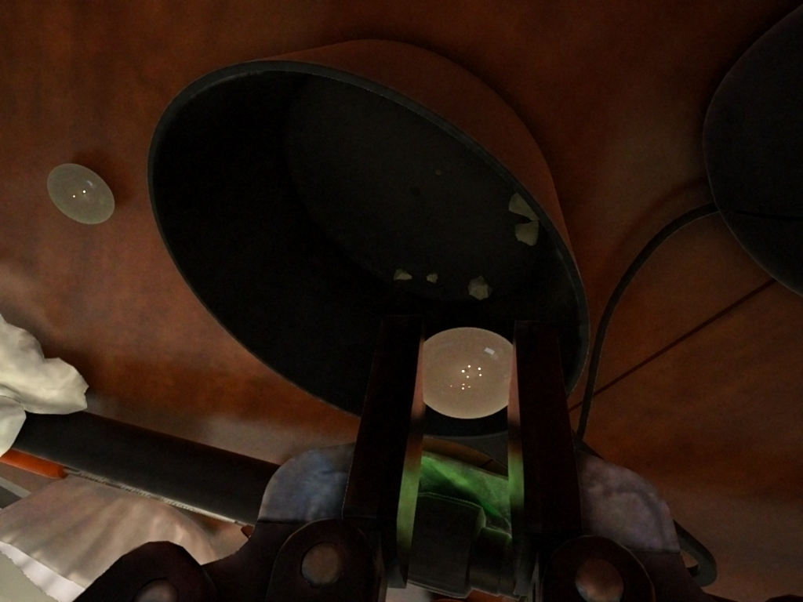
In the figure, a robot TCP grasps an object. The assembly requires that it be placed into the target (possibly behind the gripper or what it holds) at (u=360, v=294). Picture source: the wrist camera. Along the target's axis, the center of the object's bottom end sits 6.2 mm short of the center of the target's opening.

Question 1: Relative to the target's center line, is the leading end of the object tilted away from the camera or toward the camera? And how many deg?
away, 5°
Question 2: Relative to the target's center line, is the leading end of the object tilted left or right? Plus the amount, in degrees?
left, 11°
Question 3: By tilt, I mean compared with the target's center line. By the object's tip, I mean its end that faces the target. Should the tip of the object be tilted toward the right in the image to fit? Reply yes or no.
yes
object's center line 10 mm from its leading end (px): (466, 399)
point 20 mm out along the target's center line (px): (319, 370)
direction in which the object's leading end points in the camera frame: [0.10, -0.67, 0.74]
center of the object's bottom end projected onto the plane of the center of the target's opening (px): (474, 332)
